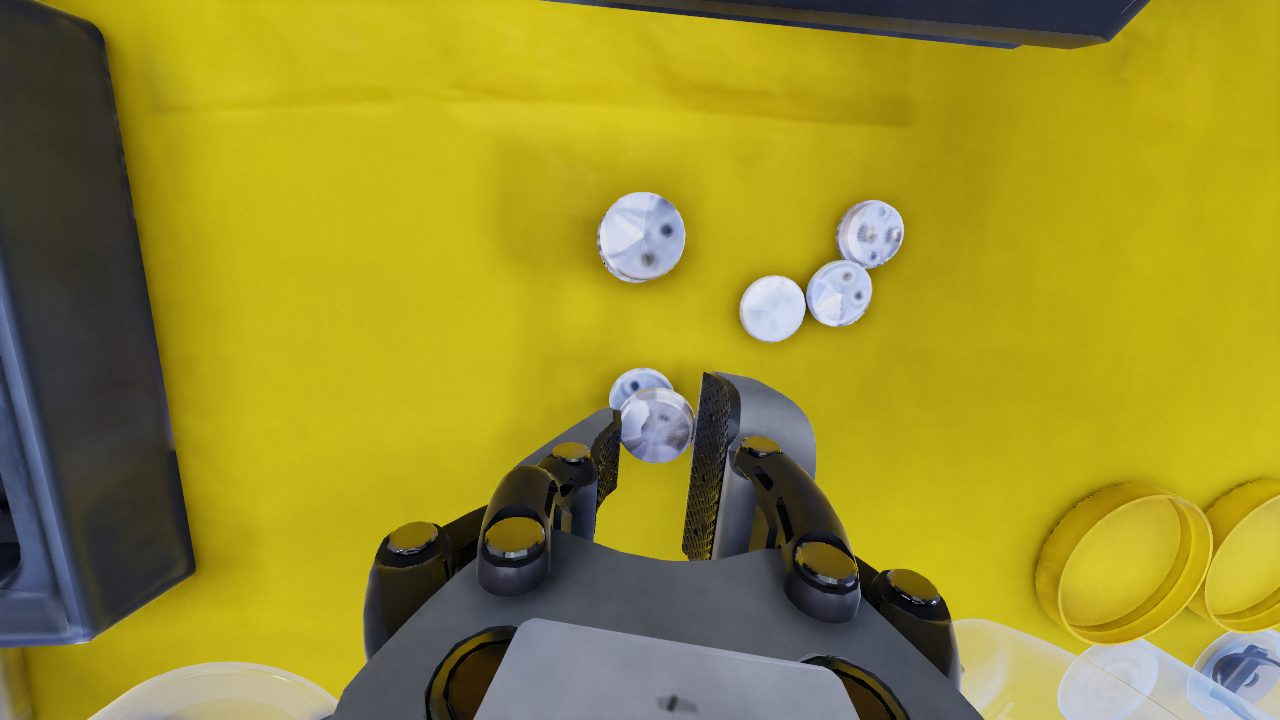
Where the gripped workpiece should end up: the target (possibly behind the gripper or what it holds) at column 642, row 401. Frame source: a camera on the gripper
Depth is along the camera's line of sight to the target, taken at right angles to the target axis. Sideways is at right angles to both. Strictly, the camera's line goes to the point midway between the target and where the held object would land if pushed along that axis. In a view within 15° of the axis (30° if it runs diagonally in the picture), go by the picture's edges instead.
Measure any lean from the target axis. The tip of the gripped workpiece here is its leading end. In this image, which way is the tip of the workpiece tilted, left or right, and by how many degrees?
Right, 10 degrees
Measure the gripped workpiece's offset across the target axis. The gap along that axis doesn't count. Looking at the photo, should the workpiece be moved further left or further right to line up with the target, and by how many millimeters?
Further left, 1.5 mm
